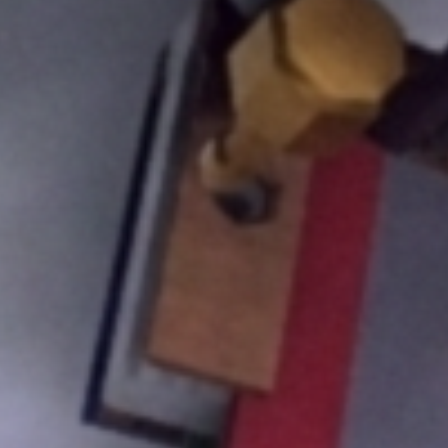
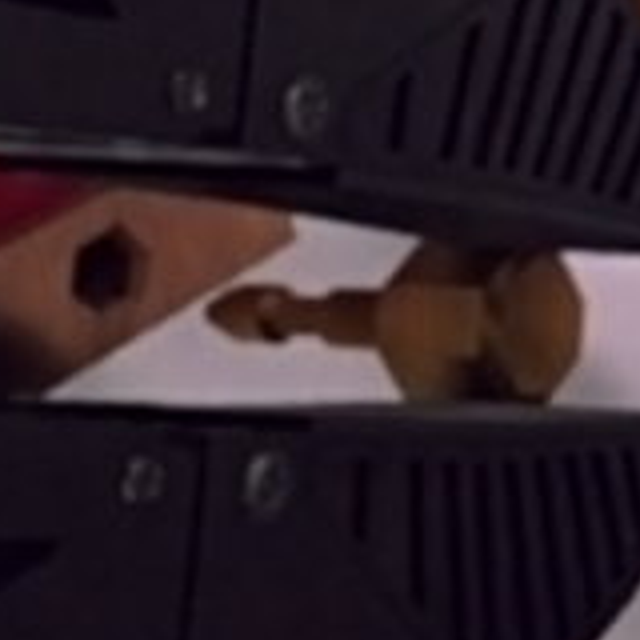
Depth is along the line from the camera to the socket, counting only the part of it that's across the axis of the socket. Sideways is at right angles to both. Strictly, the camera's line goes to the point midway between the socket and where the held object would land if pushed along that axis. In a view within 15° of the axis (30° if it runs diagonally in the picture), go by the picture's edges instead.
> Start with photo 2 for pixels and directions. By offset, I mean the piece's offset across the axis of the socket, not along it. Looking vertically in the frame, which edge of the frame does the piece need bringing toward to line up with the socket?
The top edge

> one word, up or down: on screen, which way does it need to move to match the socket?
up

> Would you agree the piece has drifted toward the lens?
No

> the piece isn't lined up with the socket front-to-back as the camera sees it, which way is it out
back, away from the camera
